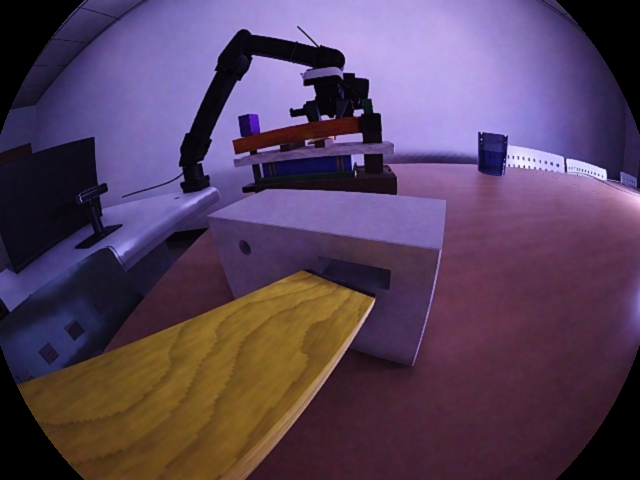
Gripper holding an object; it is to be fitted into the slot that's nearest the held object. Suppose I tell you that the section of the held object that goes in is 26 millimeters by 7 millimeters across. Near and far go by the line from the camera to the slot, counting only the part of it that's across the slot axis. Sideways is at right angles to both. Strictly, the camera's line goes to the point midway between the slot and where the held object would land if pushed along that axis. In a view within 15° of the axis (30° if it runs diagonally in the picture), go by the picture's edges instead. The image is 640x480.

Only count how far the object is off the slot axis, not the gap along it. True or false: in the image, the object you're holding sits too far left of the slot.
True
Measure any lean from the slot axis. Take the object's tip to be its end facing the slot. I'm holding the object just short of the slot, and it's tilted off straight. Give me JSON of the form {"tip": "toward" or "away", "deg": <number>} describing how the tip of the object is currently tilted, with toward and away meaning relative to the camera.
{"tip": "away", "deg": 15}
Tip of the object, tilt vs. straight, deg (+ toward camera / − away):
-15°
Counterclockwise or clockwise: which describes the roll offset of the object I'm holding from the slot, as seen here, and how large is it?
Clockwise, 10°.
